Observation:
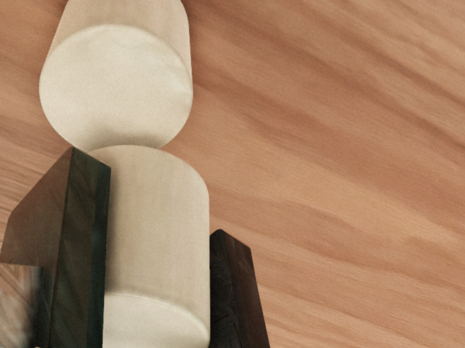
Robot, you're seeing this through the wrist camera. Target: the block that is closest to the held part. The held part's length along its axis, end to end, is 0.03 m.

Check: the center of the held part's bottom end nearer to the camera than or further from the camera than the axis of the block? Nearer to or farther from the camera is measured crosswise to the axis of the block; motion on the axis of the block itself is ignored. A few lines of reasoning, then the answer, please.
Leading end at (134, 196), block at (115, 99)
Gap along the axis ≈ 8.3 mm
Pushed straight on, it lands at (135, 169)
Its miss has a component of 68.2 px further from the camera
Scale that way ≈ 4.18 px/mm
Offset = 68.2 / 4.18 = 16.3 mm
Answer: Further
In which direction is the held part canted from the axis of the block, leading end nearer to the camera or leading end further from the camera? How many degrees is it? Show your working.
If it were straight, the held part would be seen about 41° from end-on
It's seen about 50° from end-on
Its back end leans 50 - 41 = 9° further from the camera, so its leading end points nearer to the camera
Answer: Nearer, 9°
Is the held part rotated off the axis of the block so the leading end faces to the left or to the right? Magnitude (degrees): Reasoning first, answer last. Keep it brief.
Leading end at (134, 196)
30 mm back along its center line: (119, 339)
If it were straight, that would be at (126, 325)
The difference has a component of 6.2 px to the left
At about 6.43 px/mm, that's 6.2 / 6.43 = 1.0 mm
Its back end leans asin(1.0 / 30) = 2° that way, so its leading end points to the right
Answer: Right, 2°
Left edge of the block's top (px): (37, 92)
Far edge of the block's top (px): (111, 160)
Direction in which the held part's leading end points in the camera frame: [0.08, -0.75, 0.65]
